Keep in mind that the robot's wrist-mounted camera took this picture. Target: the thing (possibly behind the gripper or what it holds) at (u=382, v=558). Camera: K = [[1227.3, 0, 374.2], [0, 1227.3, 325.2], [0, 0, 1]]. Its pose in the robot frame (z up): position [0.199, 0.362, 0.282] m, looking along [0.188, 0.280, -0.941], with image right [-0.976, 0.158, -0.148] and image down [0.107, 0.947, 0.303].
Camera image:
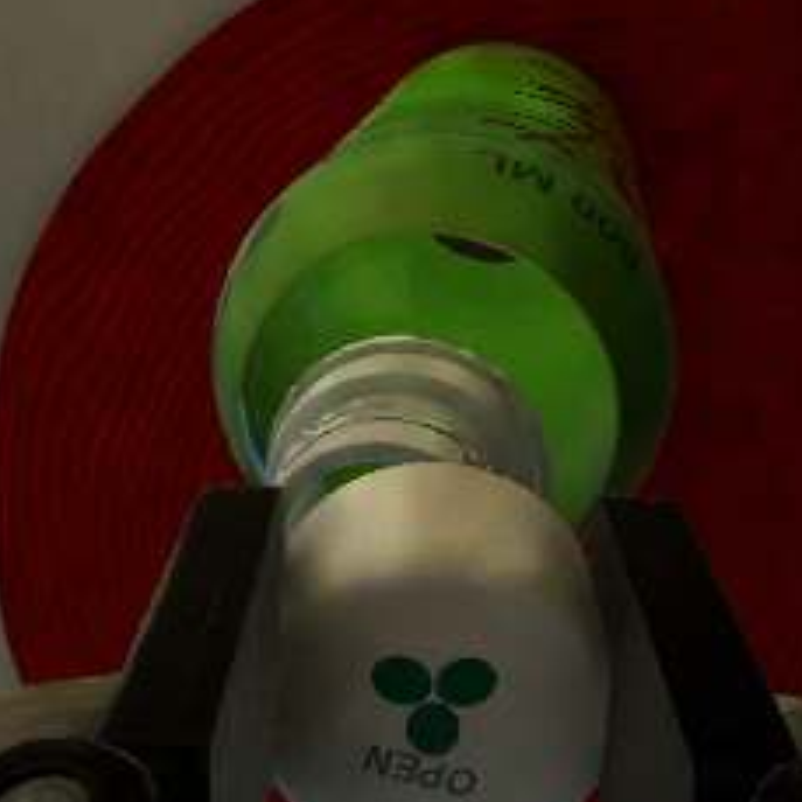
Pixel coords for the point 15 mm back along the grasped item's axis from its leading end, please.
[434, 702]
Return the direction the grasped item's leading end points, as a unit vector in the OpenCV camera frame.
[0.04, -0.30, 0.95]
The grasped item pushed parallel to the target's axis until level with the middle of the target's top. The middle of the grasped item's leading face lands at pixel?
[440, 566]
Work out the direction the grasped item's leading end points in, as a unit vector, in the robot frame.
[0.11, -0.02, -0.99]
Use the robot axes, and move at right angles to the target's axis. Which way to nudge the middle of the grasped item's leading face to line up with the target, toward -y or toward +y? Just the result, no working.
-y
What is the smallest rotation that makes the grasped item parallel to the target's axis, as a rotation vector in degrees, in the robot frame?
[1, 6, 0]
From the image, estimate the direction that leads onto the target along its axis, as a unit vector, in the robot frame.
[0.00, 0.00, -1.00]
